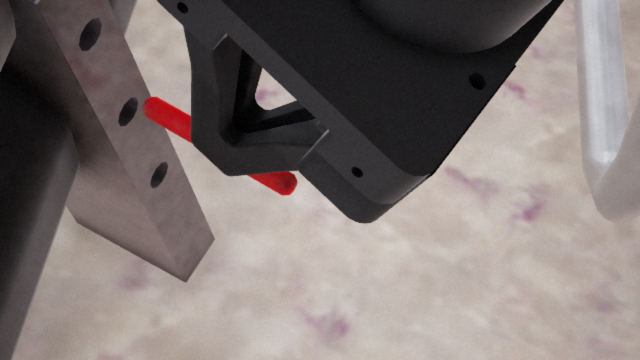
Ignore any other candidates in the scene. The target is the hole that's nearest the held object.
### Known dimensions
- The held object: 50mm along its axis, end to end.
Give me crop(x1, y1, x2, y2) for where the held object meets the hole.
crop(70, 10, 210, 150)
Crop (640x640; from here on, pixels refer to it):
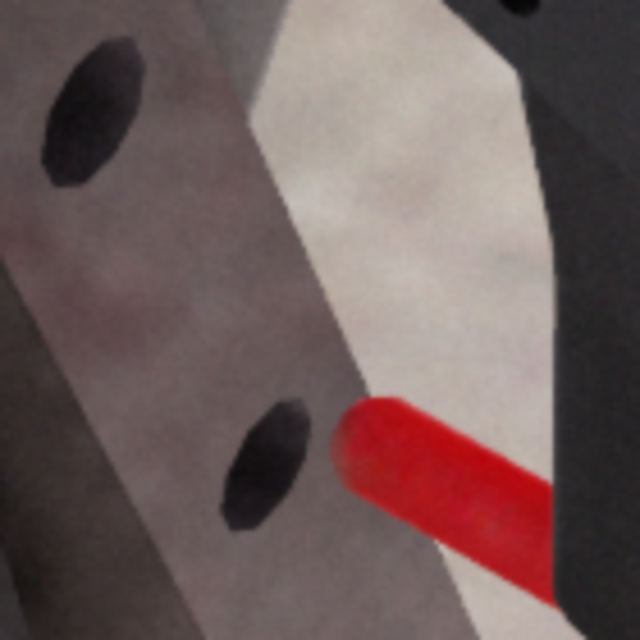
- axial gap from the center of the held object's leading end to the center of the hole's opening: 8 mm
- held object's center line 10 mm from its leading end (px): x=478, y=503

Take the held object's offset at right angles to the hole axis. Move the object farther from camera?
Yes

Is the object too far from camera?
No
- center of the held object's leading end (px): x=347, y=428

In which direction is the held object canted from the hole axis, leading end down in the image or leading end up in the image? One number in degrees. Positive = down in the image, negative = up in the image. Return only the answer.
-2
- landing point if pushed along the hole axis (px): x=239, y=373
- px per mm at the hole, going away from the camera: 7.2
